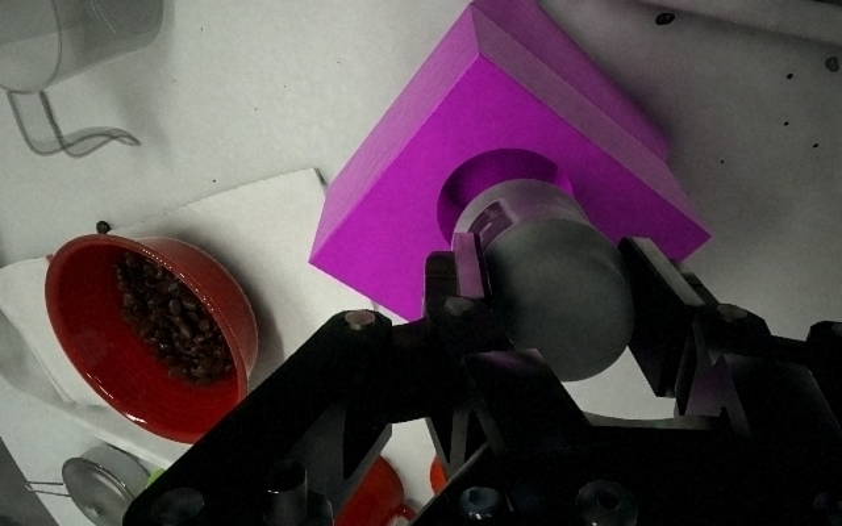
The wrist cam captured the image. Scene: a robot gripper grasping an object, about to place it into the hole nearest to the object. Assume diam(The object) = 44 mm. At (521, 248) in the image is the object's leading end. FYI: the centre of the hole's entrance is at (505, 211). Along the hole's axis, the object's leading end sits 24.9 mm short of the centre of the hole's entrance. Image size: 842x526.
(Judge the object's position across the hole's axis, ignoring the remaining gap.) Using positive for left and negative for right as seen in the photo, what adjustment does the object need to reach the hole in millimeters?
+3.0 mm
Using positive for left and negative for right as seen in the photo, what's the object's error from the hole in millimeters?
-3.0 mm
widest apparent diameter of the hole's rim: 138 px
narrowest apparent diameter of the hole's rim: 117 px
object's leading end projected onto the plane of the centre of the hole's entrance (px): (513, 208)
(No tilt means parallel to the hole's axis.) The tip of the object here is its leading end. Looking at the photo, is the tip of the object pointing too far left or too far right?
It's pointing too far left.
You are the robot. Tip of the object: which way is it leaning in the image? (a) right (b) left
b
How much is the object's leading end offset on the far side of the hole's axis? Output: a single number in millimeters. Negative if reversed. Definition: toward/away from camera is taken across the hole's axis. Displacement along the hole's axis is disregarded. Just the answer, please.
-0.4
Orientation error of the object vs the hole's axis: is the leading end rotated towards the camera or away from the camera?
away
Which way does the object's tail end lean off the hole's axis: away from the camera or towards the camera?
towards
